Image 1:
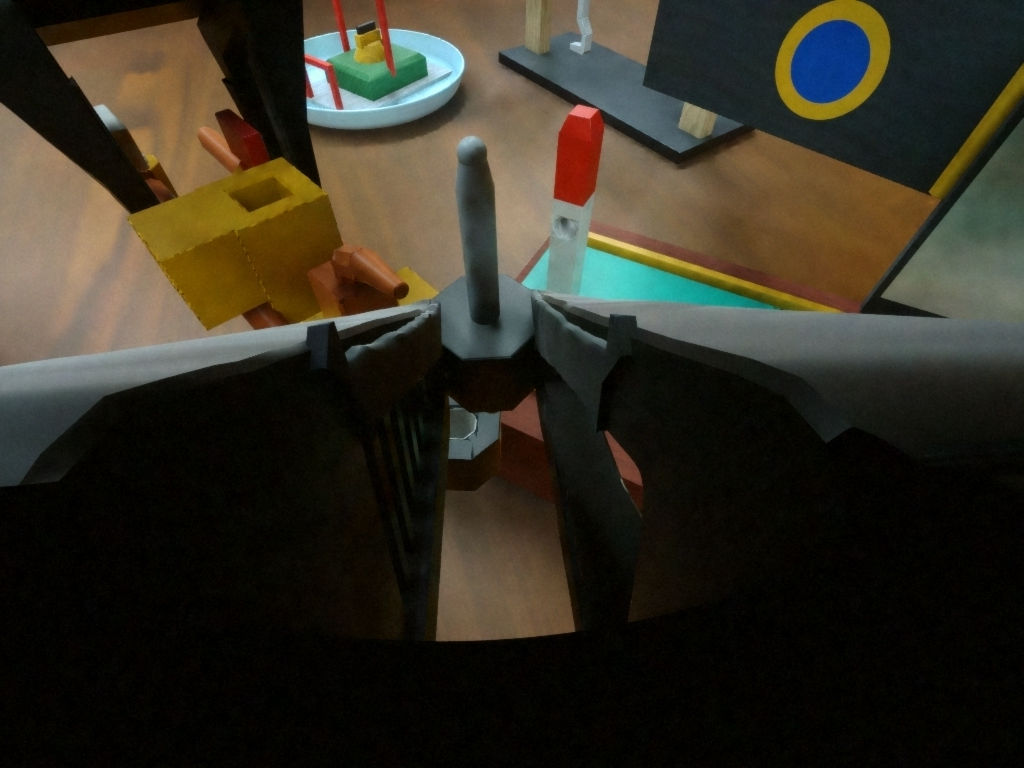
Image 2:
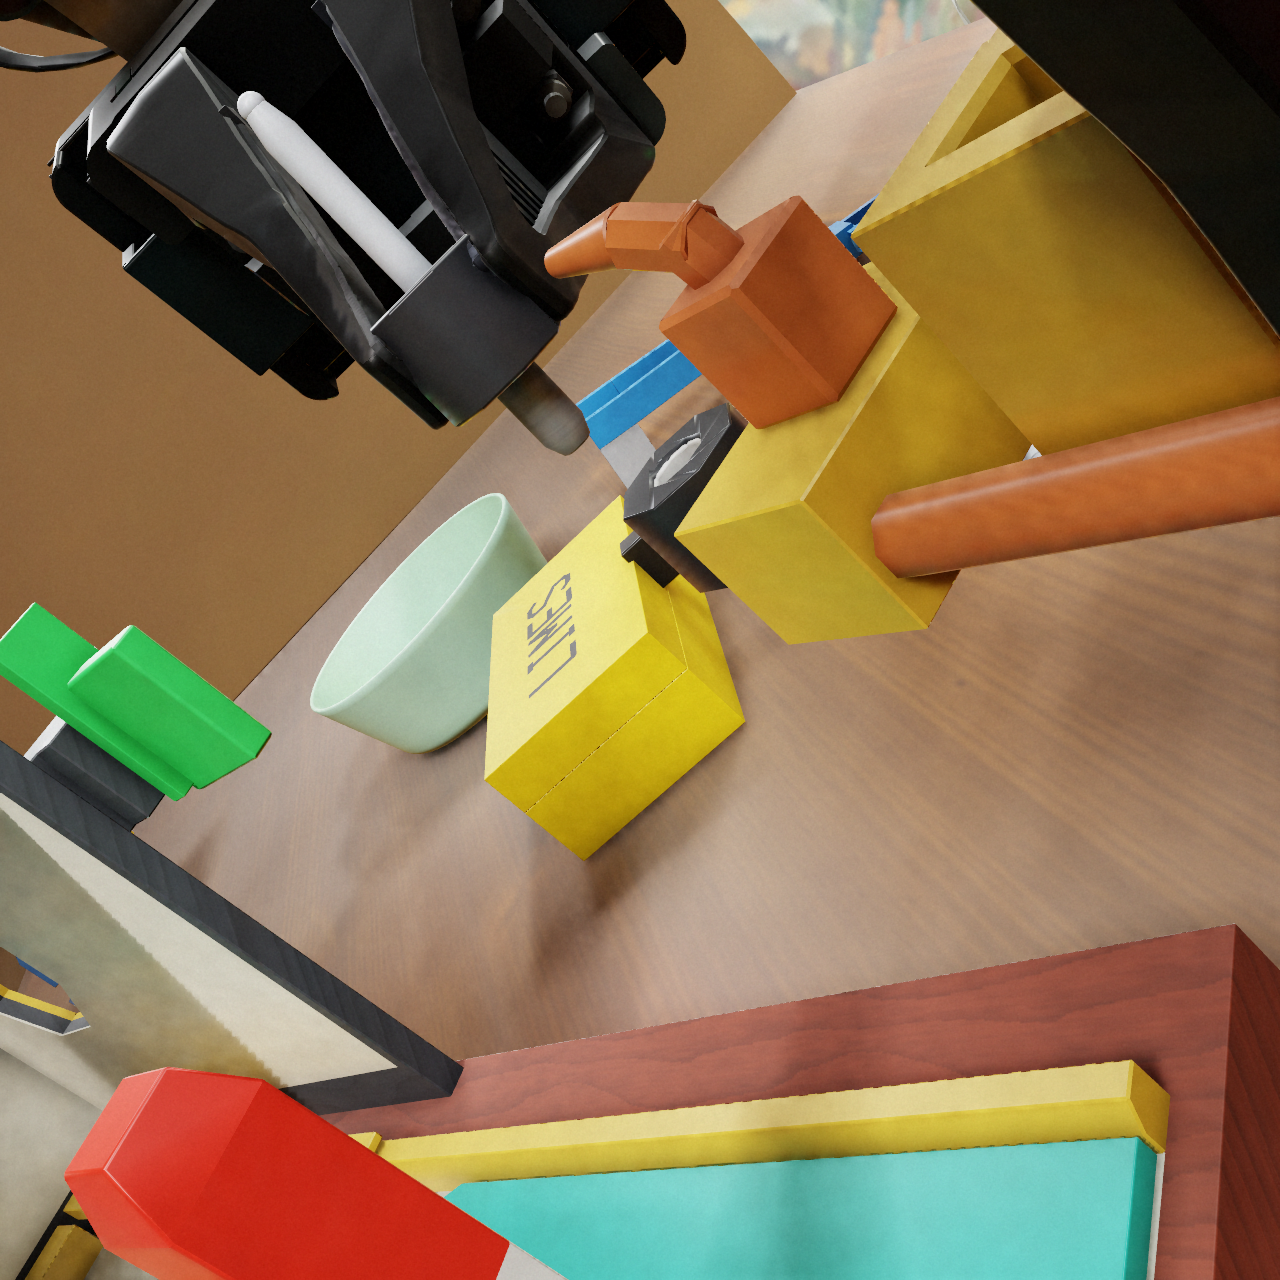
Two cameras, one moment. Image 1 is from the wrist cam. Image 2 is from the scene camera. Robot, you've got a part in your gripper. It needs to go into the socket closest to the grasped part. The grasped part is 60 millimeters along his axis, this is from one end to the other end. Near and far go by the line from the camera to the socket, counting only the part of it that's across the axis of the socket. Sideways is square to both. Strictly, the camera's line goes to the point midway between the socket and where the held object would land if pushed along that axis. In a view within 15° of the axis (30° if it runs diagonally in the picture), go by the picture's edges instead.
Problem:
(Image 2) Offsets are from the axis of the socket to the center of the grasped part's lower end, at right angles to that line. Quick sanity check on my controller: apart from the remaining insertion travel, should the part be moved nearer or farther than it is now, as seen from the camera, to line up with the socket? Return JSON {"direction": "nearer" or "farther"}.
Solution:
{"direction": "nearer"}
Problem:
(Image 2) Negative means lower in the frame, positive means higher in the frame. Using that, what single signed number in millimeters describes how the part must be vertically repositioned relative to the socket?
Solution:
+8 mm
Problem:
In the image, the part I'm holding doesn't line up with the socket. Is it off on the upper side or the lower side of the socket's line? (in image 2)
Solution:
lower
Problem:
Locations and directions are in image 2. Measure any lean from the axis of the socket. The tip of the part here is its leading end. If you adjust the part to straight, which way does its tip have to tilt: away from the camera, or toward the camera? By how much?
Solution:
Away from the camera, 4.1 degrees
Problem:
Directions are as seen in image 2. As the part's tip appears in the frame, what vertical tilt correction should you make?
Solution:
Tip tilted up
